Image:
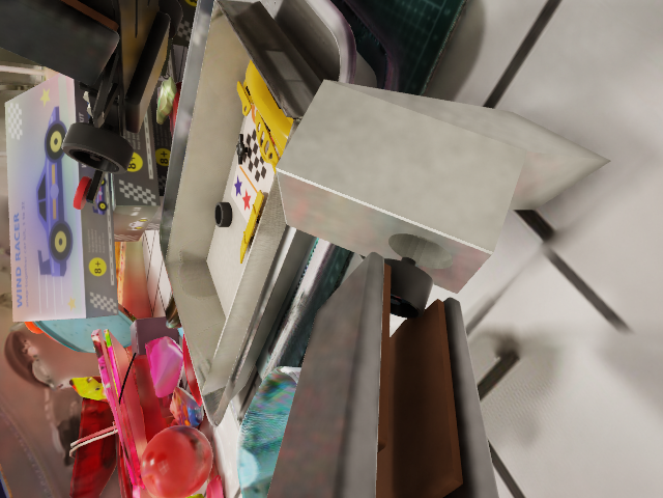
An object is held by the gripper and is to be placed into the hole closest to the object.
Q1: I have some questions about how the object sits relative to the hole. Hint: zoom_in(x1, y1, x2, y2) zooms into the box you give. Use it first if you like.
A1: zoom_in(330, 160, 490, 320)
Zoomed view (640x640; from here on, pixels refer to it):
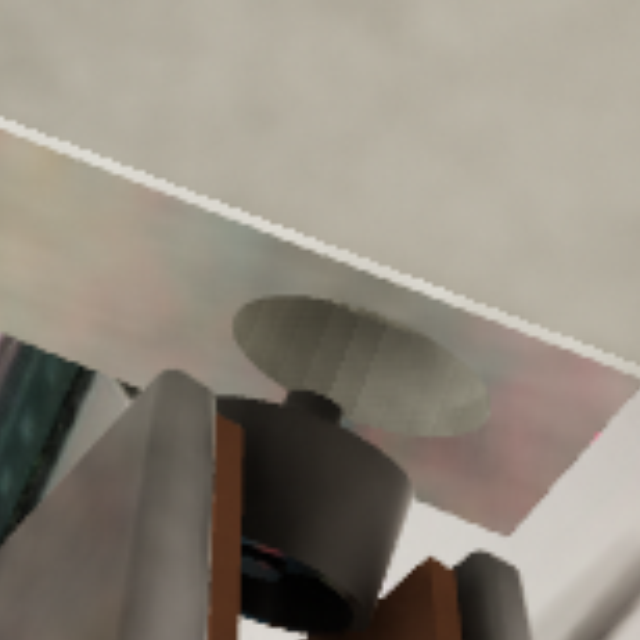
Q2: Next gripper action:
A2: Shift the object 1.8 mm right and 2.0 mm to the near side. Then push it straight in.
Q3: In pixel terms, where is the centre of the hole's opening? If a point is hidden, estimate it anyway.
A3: (358, 368)
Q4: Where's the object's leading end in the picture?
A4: (314, 404)
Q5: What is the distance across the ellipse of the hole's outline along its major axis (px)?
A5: 274
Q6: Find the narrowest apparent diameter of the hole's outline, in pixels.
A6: 109
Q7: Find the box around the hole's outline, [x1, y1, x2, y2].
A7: [232, 296, 490, 436]
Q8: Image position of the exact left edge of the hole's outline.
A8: (232, 320)
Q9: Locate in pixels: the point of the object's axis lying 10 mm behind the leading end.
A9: (263, 539)
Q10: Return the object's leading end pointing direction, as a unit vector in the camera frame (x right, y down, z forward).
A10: [0.38, -0.85, 0.35]
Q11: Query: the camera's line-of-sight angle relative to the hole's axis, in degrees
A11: 66
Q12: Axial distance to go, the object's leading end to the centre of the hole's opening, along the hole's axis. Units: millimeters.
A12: 2.7 mm
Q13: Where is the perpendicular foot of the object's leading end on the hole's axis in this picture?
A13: (344, 404)
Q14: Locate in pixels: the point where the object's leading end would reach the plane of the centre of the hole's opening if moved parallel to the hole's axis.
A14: (328, 370)
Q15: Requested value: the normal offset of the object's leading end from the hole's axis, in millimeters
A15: 2.7
